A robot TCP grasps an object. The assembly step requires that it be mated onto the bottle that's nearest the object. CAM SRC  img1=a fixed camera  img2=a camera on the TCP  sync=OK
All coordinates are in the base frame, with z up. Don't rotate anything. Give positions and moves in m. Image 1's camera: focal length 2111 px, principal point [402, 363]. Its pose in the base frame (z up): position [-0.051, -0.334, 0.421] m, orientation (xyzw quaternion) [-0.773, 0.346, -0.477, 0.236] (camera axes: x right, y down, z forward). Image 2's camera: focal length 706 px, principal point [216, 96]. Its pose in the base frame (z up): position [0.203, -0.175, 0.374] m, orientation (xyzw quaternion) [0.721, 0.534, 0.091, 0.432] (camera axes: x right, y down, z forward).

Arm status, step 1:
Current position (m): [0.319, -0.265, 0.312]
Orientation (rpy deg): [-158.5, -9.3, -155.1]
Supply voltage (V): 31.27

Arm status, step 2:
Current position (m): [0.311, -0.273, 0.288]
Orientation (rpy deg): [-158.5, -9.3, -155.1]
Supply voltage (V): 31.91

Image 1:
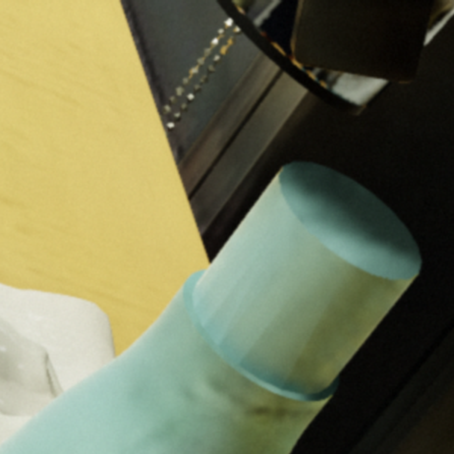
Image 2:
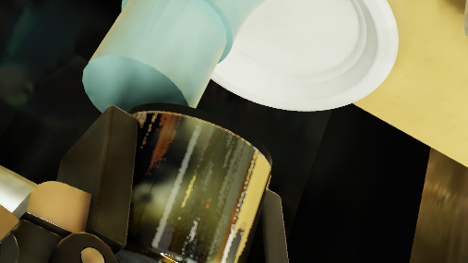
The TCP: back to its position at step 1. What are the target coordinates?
[0.319, -0.265, 0.312]
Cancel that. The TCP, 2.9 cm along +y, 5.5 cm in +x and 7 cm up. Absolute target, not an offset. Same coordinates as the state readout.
[0.366, -0.244, 0.358]
